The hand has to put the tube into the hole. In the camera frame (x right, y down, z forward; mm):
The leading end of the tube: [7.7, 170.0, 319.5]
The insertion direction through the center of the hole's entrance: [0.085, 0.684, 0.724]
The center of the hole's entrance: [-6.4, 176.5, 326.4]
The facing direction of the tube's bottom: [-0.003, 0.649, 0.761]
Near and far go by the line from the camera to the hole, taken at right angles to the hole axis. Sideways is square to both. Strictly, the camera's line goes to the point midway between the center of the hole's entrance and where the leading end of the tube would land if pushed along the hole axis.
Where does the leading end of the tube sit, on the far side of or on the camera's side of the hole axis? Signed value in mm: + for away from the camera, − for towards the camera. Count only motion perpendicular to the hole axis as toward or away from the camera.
-4

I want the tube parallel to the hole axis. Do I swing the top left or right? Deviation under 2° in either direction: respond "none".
Left

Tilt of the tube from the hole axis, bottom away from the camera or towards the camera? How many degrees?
Away, 4°

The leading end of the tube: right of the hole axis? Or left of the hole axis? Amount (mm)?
Right, 14 mm
